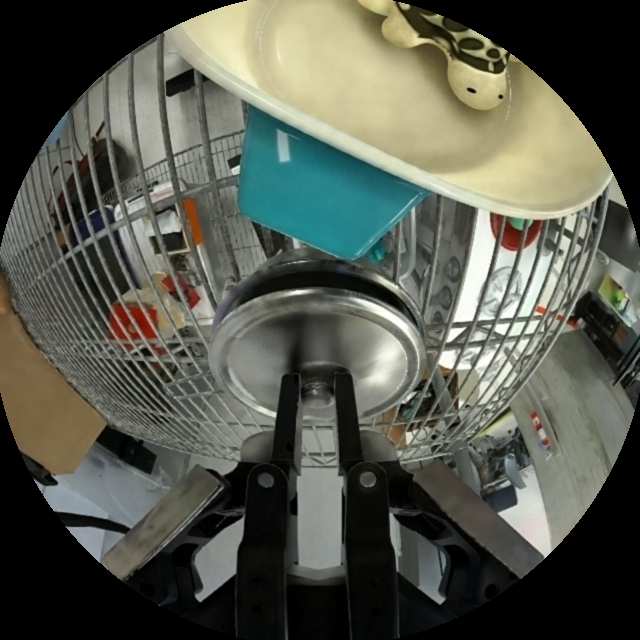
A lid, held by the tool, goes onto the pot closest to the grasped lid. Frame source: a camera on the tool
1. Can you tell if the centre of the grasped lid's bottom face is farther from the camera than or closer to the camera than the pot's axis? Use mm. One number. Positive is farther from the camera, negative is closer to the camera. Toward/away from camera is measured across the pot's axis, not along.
6

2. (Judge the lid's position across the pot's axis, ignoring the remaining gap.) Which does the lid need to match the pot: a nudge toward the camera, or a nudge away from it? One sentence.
It needs a nudge toward the camera.

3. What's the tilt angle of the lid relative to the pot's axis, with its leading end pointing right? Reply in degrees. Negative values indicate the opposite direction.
-0.9

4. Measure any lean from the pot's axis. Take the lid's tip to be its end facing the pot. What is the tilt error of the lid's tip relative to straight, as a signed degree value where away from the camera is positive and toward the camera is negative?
-1.8°

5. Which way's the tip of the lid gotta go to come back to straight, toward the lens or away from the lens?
Away
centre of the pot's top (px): [318, 364]
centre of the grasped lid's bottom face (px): [317, 380]
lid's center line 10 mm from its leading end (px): [317, 399]
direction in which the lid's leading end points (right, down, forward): [0.00, -0.65, 0.76]
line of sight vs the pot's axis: 49.9 degrees
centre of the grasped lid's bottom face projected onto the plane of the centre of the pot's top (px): [317, 371]
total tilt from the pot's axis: 2.0 degrees
